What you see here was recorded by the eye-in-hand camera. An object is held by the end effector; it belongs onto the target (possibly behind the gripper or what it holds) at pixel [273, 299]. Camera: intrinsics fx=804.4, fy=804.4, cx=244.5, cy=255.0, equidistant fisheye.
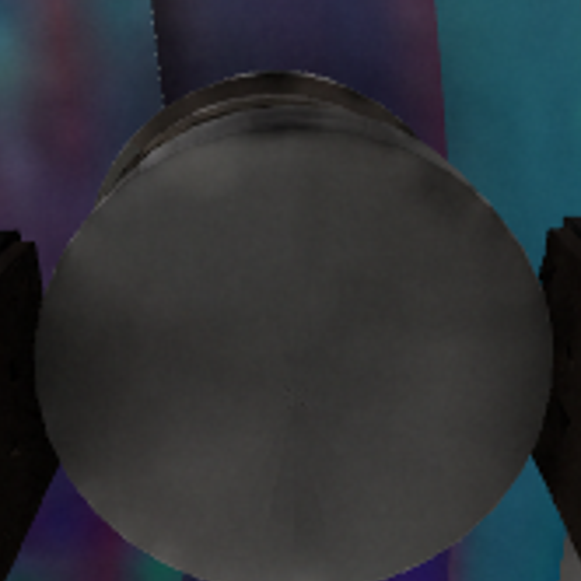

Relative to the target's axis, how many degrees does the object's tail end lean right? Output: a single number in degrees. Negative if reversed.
0
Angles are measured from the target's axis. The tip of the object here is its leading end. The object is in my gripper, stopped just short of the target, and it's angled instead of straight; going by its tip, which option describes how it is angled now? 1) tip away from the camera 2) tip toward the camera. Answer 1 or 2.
2
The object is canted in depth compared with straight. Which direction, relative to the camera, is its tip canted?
Toward the camera
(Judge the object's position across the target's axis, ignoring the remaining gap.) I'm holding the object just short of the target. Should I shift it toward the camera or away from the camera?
I should shift it toward the camera.
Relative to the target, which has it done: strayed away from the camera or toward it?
away
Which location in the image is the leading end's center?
(293, 332)
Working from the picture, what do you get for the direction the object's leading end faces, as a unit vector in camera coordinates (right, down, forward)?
[0.05, -0.31, 0.95]
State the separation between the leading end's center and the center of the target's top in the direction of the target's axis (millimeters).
5 mm
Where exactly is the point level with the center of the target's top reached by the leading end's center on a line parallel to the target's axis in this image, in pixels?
(293, 318)
